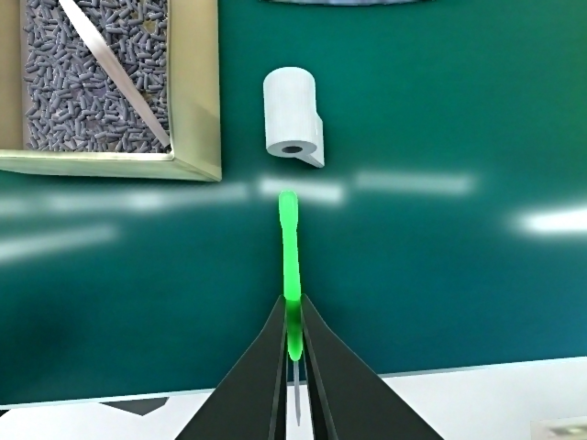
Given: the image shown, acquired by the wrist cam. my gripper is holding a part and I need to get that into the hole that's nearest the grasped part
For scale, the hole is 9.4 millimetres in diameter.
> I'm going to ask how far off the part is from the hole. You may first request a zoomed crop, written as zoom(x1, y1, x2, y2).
zoom(190, 90, 340, 240)
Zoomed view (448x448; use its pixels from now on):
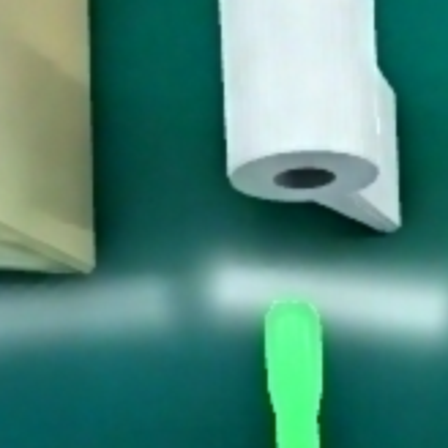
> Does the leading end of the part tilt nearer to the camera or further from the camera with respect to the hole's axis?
nearer
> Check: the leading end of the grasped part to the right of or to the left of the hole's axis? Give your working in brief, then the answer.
Leading end at [291, 301], hole at [304, 179]
Gap along the axis ≈ 17.7 mm
Pushed straight in, it lands at [286, 187]
Its miss has a component of 18.7 px to the left
Scale that way ≈ 6.57 px/mm
Offset = 18.7 / 6.57 = 2.8 mm
Answer: left
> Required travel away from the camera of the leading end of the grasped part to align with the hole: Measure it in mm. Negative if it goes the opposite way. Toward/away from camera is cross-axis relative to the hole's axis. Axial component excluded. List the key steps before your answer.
Leading end at [291, 301], hole at [304, 179]
Gap along the axis ≈ 17.7 mm
Pushed straight in, it lands at [286, 187]
Its miss has a component of 7.5 px further from the camera
Scale that way ≈ 2.14 px/mm
Offset = 7.5 / 2.14 = 3.5 mm
Answer: -3.5
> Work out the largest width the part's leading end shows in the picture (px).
46 px
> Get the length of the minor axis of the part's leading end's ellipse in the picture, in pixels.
1 px
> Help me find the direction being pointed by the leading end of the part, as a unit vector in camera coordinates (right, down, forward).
[-0.04, -0.99, -0.16]
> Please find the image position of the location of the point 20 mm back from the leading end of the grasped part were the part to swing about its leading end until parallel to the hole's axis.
[297, 429]
